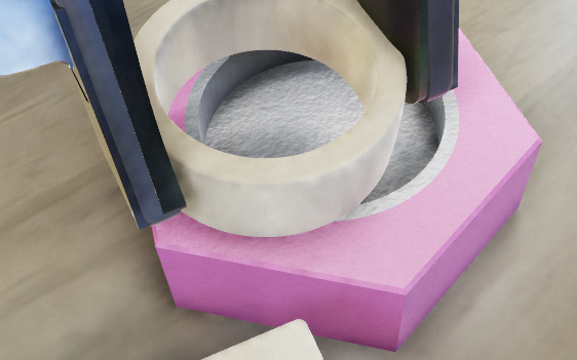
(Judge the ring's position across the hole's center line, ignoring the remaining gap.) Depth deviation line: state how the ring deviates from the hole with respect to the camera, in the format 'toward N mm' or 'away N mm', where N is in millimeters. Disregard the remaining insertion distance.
toward 8 mm
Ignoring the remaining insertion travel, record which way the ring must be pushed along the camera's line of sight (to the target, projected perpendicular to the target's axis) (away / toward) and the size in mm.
Away, 8 mm
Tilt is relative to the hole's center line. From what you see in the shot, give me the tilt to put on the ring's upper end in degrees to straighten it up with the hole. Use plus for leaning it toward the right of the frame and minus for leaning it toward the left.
-3°
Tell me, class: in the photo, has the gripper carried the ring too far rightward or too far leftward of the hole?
It has carried it too far leftward.
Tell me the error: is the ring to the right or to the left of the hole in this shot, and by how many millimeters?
To the left, 9 millimeters
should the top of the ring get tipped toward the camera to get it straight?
no
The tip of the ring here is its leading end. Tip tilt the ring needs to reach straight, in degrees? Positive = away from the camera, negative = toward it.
-5°
